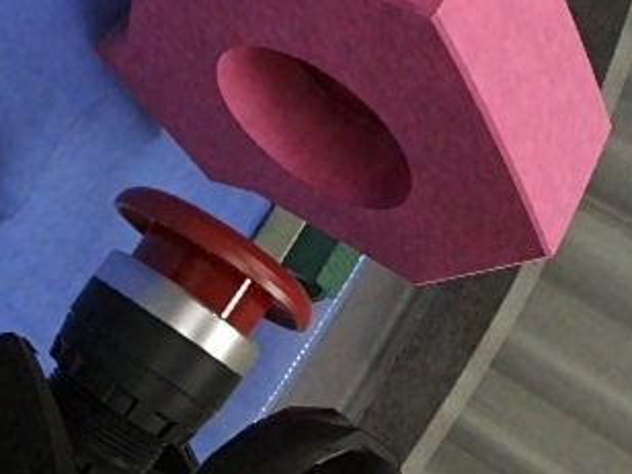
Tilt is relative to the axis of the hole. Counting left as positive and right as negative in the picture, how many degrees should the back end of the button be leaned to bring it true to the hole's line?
4°
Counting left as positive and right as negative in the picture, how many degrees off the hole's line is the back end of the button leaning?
-4°
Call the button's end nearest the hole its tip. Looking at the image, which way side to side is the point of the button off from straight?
Left
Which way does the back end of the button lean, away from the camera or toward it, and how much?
Away from the camera, 4 degrees.
